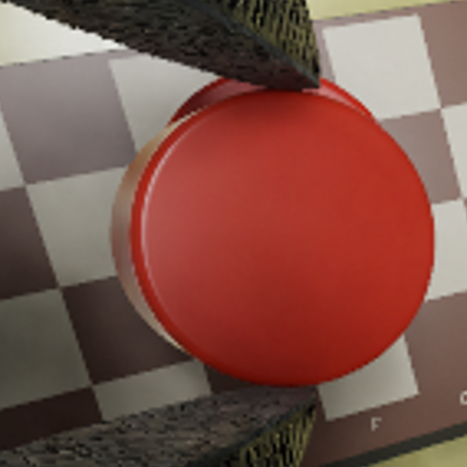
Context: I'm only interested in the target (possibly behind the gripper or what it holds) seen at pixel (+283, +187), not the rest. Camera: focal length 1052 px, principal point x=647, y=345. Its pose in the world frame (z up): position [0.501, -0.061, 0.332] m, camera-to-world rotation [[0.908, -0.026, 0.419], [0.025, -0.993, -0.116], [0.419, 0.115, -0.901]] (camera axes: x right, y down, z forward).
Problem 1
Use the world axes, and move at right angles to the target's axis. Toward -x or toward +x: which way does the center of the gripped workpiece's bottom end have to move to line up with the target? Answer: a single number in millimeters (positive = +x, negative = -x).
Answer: 8.4
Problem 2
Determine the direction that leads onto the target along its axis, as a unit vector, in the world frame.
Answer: [0.00, 0.00, -1.00]
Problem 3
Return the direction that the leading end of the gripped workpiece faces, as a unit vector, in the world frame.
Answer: [-0.13, -0.01, -0.99]
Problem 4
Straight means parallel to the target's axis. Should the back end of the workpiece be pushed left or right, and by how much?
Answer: Left, 8°
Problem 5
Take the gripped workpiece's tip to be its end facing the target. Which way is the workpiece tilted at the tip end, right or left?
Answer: Left
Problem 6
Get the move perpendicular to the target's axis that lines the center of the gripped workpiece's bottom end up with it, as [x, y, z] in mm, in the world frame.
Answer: [8.4, 11.1, 0.0]
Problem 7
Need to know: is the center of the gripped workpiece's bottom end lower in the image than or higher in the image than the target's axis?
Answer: lower
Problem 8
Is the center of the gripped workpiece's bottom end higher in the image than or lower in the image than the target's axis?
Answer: lower
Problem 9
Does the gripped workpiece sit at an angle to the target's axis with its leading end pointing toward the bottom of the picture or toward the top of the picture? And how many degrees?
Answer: 0°
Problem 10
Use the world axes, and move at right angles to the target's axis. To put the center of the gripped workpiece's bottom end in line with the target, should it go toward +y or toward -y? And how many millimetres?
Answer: +y, 11.1 mm
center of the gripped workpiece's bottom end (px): x=252, y=237
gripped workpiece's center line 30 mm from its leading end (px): x=287, y=240
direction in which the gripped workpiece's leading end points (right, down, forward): [-0.54, -0.10, 0.84]
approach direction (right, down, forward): [-0.42, -0.12, 0.90]
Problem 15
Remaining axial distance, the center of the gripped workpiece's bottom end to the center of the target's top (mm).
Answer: Can't tell exactly from nearly end-on: roughly 4 to 30 mm. A look from the side would help.
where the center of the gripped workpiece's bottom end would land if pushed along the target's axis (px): x=245, y=235
